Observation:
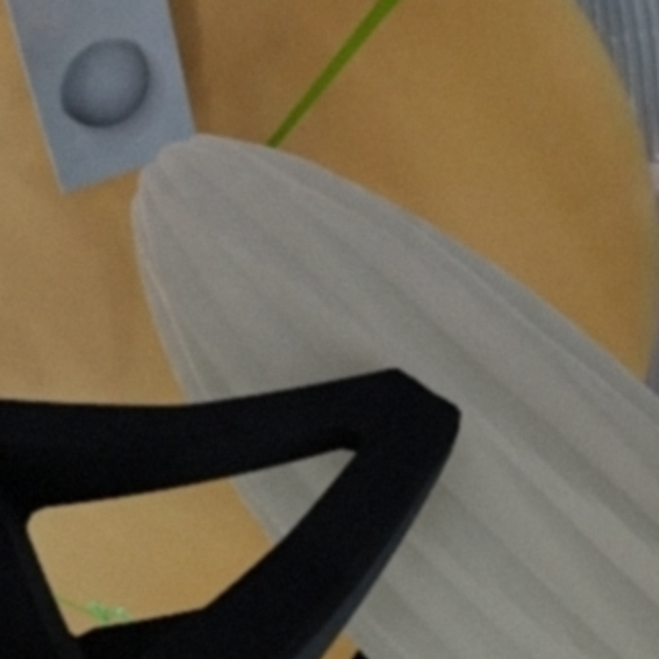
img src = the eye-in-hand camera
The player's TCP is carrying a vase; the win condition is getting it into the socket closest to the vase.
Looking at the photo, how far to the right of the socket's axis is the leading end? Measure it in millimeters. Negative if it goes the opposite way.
-1.6
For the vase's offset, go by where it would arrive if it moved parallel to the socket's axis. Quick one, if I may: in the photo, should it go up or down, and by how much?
Up, 7.1 mm
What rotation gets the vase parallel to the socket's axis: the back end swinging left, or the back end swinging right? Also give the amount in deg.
0 deg
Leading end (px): [196, 198]
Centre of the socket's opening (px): [114, 91]
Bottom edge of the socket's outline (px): [117, 143]
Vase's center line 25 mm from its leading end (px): [221, 225]
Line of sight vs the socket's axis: 17 deg
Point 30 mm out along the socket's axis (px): [125, 103]
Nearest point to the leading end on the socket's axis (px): [200, 180]
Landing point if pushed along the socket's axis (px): [112, 103]
